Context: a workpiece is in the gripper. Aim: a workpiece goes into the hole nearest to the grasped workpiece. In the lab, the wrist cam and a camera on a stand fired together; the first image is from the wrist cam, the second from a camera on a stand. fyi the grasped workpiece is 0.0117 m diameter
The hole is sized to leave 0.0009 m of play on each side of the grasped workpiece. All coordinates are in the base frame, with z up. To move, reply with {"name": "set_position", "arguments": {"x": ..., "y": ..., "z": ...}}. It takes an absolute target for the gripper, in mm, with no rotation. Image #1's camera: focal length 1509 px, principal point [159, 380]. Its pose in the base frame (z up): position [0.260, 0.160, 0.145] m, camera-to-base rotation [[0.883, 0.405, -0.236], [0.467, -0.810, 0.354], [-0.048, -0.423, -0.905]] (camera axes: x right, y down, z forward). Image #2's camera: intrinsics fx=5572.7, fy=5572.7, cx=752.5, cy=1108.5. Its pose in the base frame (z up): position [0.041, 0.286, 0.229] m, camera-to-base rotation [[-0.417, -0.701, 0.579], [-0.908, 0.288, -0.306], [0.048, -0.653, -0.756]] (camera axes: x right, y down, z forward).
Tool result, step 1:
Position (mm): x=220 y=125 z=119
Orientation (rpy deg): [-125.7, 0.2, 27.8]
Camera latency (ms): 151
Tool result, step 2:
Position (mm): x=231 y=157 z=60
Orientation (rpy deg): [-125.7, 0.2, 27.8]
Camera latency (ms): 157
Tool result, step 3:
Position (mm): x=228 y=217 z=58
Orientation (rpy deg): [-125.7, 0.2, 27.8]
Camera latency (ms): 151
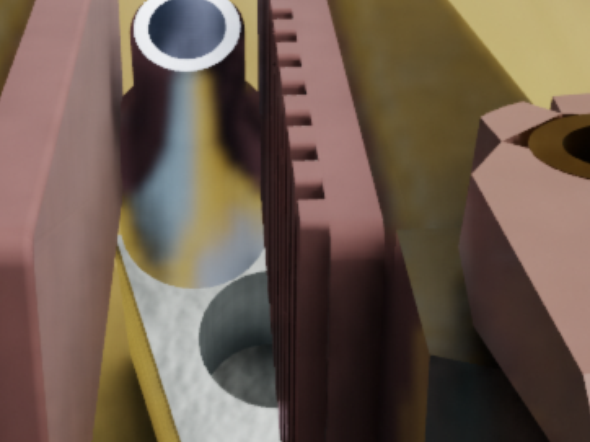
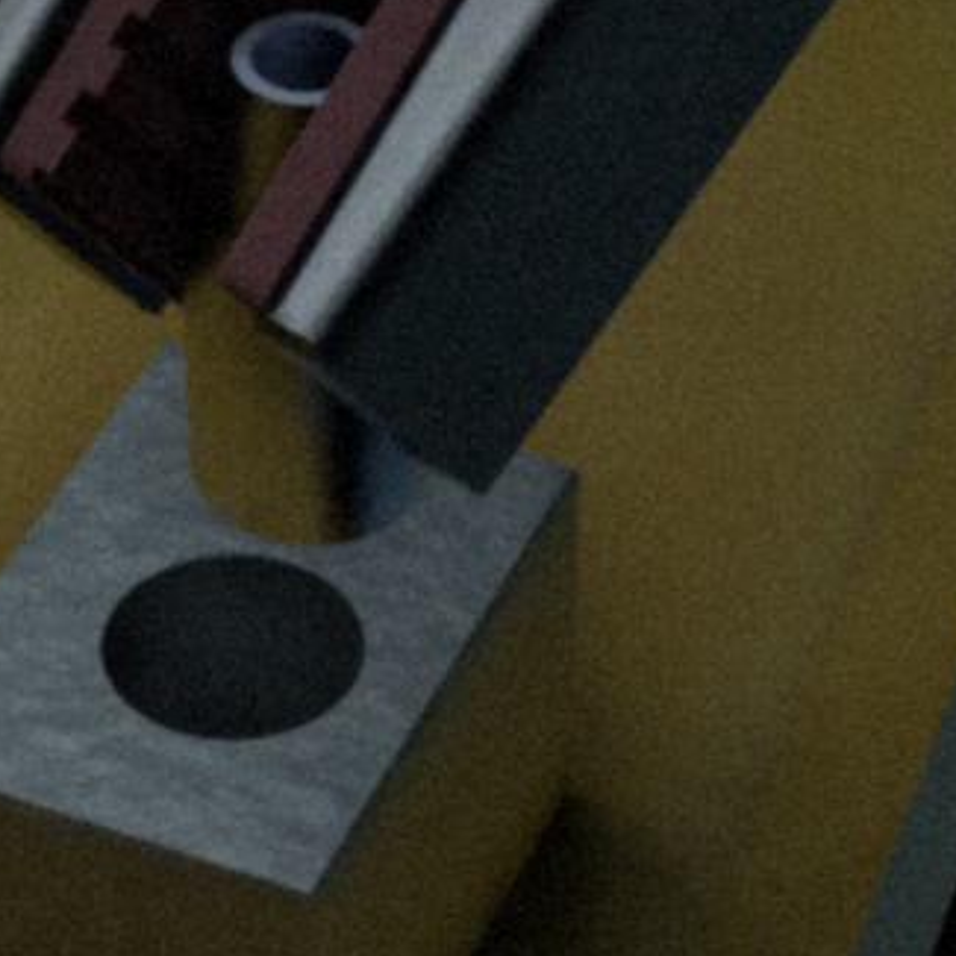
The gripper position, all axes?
x=228 y=217 z=58
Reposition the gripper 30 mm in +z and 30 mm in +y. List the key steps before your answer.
Now at x=228 y=217 z=58
Move by x=0 y=30 z=30
x: 228 + 0 = 228
y: 217 + 30 = 247
z: 58 + 30 = 88
Final answer: {"name": "set_position", "arguments": {"x": 228, "y": 247, "z": 88}}
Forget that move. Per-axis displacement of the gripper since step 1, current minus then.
x=8 y=92 z=-61
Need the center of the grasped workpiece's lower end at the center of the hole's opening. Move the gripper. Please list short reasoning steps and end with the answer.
Now at x=228 y=217 z=58
Move by x=7 y=2 z=-17
x: 228 + 7 = 235
y: 217 + 2 = 219
z: 58 - 17 = 41
Final answer: {"name": "set_position", "arguments": {"x": 235, "y": 219, "z": 41}}
